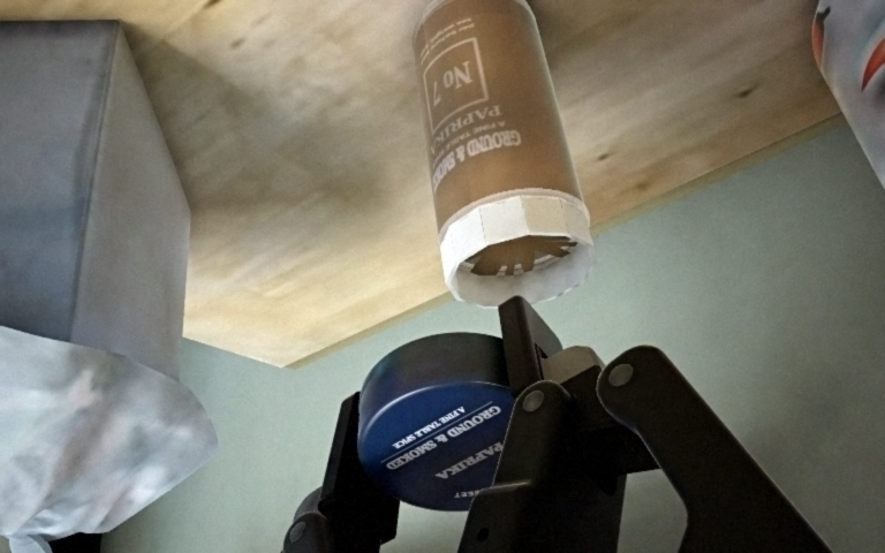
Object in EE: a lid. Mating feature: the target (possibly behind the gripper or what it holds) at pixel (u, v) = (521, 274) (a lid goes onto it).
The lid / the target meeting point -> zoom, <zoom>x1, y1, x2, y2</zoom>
<zoom>130, 40, 600, 510</zoom>
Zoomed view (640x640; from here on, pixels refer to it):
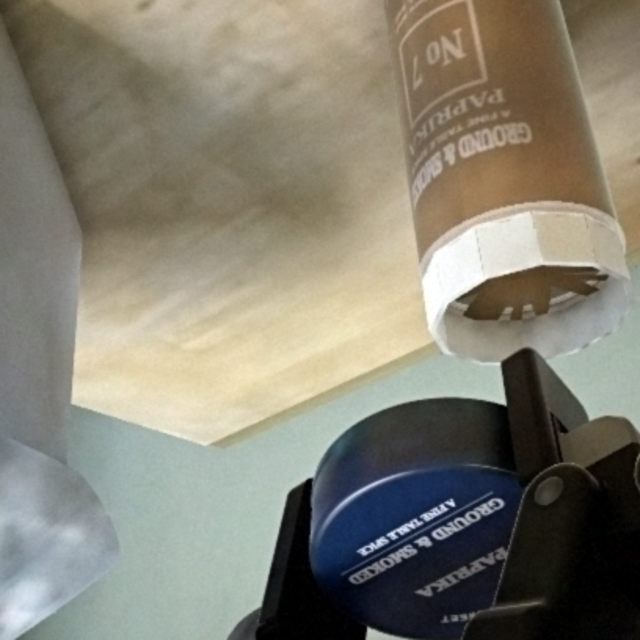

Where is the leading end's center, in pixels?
(445, 495)

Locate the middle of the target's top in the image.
(533, 318)

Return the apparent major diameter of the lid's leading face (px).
266

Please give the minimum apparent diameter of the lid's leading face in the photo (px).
182

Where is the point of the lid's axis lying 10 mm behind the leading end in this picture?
(447, 536)

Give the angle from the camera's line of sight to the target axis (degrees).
62

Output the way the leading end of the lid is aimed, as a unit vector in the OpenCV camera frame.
[-0.03, -0.60, 0.80]

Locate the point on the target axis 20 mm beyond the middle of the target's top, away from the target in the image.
(550, 400)

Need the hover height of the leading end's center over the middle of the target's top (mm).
38.7

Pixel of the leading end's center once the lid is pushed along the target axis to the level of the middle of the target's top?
(421, 324)

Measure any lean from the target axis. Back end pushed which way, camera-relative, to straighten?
Away from the camera.

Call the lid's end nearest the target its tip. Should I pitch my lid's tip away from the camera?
No.

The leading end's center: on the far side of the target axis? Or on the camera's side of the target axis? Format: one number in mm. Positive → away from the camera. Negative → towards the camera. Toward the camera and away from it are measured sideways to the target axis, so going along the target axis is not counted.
-5.9

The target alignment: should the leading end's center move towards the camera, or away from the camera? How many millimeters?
5.9 mm away

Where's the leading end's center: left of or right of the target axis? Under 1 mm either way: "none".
left

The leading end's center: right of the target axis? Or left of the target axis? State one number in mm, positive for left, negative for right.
+24.1

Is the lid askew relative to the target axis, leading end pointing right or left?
right

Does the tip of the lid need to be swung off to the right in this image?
No.
